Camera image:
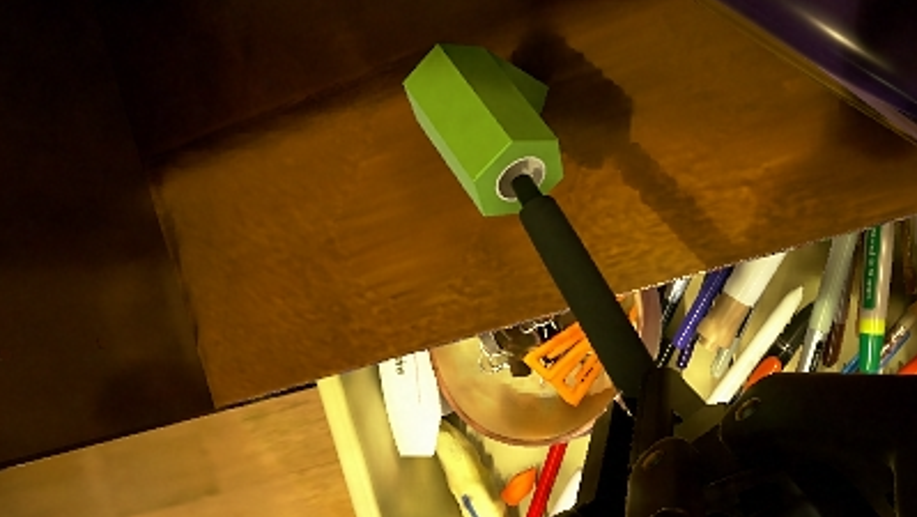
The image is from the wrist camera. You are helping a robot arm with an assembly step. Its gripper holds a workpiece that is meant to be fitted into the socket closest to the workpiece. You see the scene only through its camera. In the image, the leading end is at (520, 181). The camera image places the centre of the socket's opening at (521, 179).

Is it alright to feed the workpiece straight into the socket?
No. Tilt the workpiece's back end 5° right, pivoting on its leading end. Then slide it straight in.
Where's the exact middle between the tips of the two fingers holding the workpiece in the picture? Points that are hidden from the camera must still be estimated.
(661, 421)
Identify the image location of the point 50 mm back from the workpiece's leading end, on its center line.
(611, 334)
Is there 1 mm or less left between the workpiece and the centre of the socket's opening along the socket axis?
yes
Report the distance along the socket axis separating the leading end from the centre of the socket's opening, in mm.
0.5 mm
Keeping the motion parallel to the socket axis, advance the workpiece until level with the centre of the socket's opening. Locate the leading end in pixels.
(519, 180)
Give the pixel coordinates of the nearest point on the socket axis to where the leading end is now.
(522, 180)
